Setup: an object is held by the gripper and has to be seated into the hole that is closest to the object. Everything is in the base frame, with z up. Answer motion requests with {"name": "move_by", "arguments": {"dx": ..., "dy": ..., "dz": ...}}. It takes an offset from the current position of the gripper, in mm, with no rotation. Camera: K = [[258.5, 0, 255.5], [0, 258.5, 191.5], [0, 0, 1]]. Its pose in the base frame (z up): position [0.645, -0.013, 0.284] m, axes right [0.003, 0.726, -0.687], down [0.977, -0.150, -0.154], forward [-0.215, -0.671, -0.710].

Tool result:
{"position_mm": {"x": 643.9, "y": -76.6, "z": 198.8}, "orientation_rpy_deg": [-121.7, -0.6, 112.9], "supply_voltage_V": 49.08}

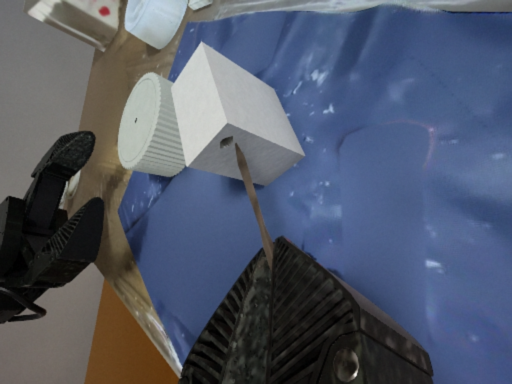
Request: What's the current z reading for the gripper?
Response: 198.8
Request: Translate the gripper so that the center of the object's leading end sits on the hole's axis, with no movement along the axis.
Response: {"name": "move_by", "arguments": {"dx": 0.5, "dy": -1.3, "dz": 4.4}}
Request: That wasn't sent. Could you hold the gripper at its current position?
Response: {"name": "move_by", "arguments": {"dx": 0.0, "dy": 0.0, "dz": 0.0}}
